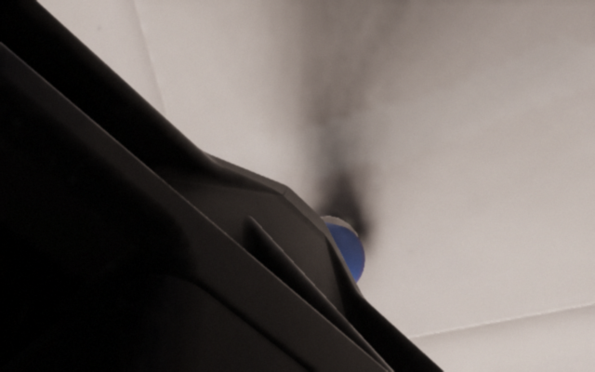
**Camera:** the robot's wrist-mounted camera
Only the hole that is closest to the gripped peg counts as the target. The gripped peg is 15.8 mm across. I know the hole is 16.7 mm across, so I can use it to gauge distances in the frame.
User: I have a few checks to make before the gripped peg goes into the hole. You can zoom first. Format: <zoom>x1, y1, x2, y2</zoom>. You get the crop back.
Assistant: <zoom>280, 170, 450, 340</zoom>
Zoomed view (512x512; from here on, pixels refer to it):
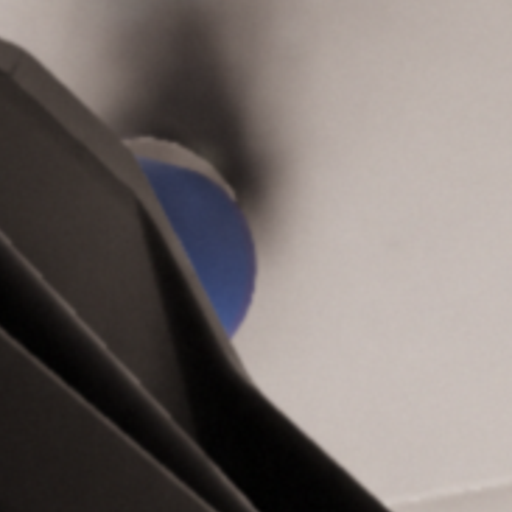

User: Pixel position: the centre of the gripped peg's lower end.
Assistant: (162, 268)

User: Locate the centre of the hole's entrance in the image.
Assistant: (143, 243)

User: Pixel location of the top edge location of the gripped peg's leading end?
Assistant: (173, 165)

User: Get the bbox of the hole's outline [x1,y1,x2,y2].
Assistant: [41, 139, 247, 346]

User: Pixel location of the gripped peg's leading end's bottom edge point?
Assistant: (150, 372)

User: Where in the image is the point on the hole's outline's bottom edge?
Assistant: (142, 346)

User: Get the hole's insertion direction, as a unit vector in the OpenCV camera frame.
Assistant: [0.28, -0.10, 0.95]

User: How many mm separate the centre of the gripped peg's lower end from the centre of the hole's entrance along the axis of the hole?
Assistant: 5 mm

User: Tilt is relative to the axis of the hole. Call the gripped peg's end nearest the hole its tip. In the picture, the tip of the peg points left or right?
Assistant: right

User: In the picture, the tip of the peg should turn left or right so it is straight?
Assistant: left

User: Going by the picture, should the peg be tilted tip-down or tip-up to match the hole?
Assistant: tip-up

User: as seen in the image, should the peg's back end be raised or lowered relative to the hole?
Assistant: it should be lowered.

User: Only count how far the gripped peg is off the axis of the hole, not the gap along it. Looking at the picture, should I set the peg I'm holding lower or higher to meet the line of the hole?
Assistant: higher

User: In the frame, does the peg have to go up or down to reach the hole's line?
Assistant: It has to go up in the frame.
